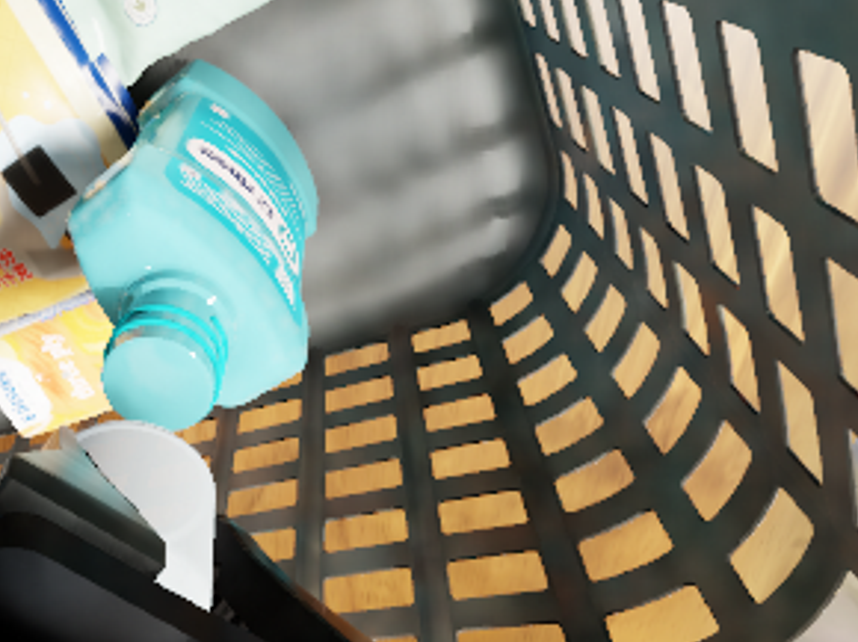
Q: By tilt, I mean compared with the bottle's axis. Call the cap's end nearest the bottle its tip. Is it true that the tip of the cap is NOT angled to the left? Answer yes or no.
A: no

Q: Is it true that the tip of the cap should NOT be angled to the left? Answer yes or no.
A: yes

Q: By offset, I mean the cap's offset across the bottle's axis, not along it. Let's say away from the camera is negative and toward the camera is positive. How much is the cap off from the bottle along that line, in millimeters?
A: -6 mm

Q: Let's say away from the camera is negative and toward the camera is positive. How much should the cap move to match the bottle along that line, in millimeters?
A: +6 mm
